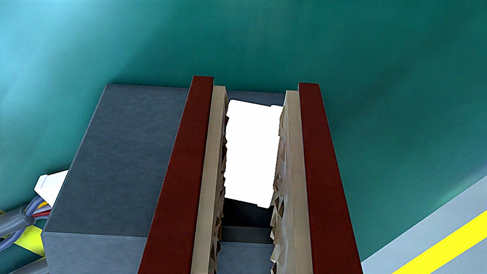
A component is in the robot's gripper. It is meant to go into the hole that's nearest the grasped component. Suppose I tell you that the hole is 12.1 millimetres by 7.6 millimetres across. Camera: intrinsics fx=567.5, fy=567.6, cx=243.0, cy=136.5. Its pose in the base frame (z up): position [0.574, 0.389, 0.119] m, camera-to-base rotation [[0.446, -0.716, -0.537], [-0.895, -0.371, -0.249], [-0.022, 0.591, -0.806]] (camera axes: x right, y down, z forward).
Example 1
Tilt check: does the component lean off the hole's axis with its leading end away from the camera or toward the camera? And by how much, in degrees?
away, 4 degrees
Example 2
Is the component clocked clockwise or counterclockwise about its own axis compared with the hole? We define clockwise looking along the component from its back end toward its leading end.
clockwise
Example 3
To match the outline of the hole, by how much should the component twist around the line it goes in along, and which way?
Anticlockwise, 11°.
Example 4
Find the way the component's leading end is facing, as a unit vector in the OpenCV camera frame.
[-0.06, 0.76, 0.65]
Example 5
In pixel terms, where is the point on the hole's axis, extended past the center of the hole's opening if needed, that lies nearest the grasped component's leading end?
(243, 210)
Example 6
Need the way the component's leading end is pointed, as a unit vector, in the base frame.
[-0.92, -0.39, -0.08]
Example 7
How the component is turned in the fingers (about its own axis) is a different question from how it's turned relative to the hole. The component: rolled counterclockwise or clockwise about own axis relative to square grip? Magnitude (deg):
clockwise, 11 degrees
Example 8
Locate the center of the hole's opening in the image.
(243, 211)
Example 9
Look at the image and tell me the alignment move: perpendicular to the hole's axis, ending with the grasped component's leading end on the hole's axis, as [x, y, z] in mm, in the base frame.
[-0.2, 0.5, 4.3]
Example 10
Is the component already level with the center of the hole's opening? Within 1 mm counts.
yes
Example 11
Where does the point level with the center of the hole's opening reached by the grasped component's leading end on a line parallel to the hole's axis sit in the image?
(246, 196)
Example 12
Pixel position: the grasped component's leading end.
(247, 194)
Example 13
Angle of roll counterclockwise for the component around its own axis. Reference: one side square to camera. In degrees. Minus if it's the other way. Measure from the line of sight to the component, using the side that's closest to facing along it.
-9
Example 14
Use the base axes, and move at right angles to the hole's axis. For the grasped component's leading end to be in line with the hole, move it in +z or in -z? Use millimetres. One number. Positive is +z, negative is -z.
4.3
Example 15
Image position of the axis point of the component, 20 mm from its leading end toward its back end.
(254, 112)
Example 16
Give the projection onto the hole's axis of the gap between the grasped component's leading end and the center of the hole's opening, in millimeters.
0.3 mm
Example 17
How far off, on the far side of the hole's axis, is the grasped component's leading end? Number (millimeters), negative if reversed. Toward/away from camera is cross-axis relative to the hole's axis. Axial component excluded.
4.4
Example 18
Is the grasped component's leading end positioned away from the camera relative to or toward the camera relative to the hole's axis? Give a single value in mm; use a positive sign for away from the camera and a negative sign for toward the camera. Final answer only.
4.4
